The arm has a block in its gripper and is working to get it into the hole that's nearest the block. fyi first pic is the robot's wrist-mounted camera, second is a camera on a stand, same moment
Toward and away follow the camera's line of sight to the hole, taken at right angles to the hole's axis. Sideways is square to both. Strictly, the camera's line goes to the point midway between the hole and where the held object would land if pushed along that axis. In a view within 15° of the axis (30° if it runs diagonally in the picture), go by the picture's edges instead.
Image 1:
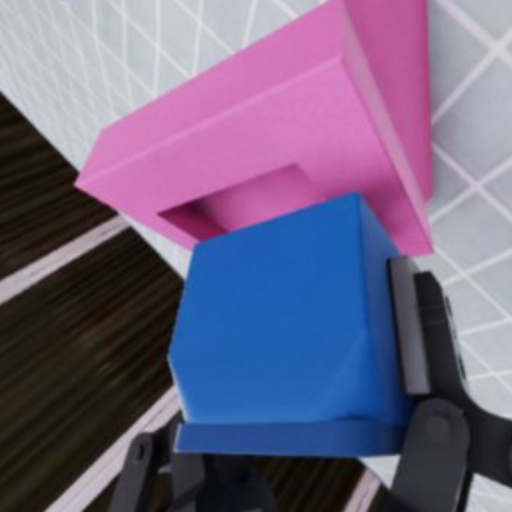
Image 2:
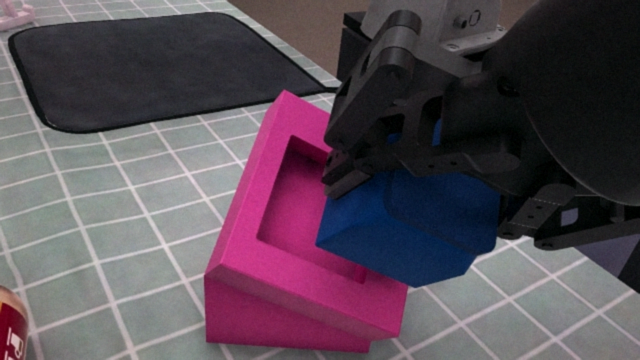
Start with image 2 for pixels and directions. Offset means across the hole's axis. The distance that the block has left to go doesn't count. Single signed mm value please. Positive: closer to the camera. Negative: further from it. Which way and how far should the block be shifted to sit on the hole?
14.4
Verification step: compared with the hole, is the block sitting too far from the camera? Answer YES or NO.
YES
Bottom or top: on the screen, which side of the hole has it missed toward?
bottom
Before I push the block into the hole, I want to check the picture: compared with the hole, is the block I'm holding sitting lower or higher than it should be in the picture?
lower
